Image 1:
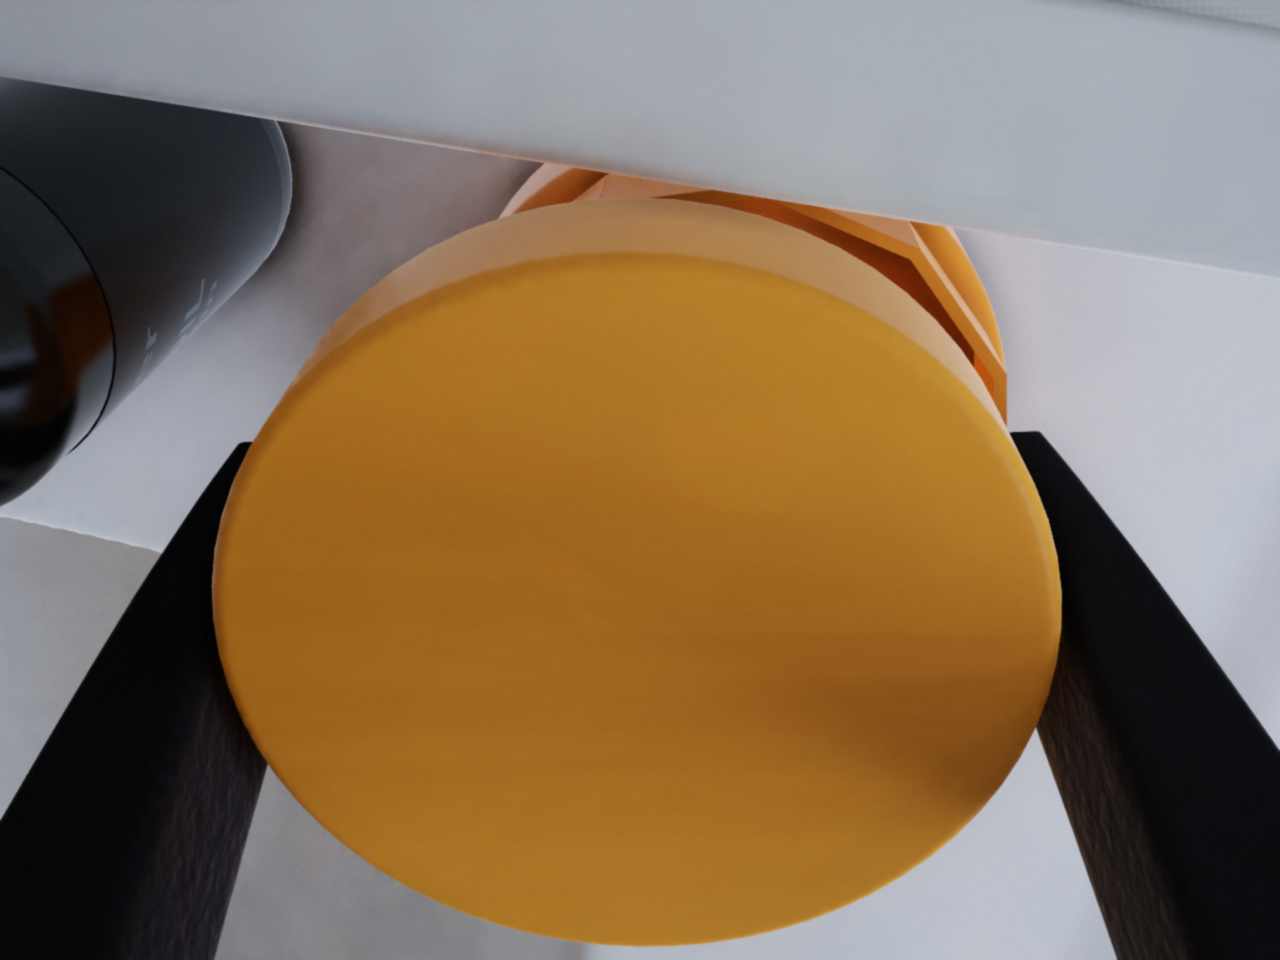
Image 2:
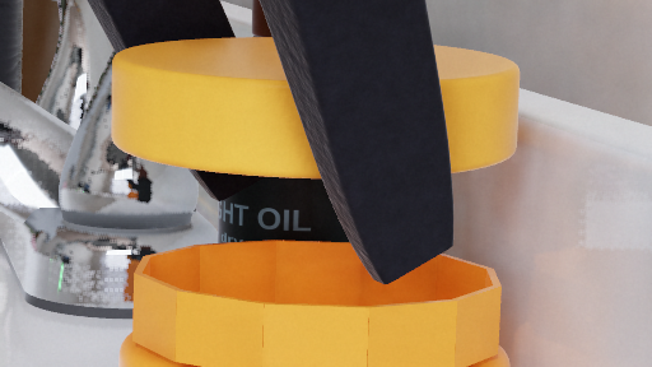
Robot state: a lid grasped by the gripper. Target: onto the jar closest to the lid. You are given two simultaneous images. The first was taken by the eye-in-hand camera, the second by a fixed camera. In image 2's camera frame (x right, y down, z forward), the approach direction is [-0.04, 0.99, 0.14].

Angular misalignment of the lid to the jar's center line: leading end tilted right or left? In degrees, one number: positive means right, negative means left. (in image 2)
+1
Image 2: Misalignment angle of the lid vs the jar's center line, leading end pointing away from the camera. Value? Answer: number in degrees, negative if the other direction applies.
+2
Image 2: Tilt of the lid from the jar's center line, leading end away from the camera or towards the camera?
away
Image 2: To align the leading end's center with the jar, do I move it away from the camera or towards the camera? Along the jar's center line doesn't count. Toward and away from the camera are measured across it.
towards
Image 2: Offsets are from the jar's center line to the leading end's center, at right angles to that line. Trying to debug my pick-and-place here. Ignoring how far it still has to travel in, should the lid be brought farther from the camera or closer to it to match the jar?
Closer
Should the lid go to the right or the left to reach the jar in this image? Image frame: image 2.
The right
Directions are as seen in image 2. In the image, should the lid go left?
No
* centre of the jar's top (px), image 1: [716, 473]
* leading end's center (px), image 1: [638, 561]
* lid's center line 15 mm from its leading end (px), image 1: [632, 655]
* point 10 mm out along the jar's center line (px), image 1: [715, 516]
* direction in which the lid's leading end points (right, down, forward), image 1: [0.03, -0.49, 0.87]
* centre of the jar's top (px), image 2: [318, 270]
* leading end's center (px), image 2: [314, 145]
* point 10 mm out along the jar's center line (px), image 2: [320, 215]
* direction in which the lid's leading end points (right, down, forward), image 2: [-0.03, 0.98, 0.17]
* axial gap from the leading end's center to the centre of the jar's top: 22 mm
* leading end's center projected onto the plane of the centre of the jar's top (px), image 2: [309, 262]
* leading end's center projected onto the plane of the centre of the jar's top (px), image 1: [650, 461]
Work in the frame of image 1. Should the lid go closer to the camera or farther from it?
Farther
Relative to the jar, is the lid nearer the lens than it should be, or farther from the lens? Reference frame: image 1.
Nearer
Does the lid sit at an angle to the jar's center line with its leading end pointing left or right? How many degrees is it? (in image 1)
left, 2°
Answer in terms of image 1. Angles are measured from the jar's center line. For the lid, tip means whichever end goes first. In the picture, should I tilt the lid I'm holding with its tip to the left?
No
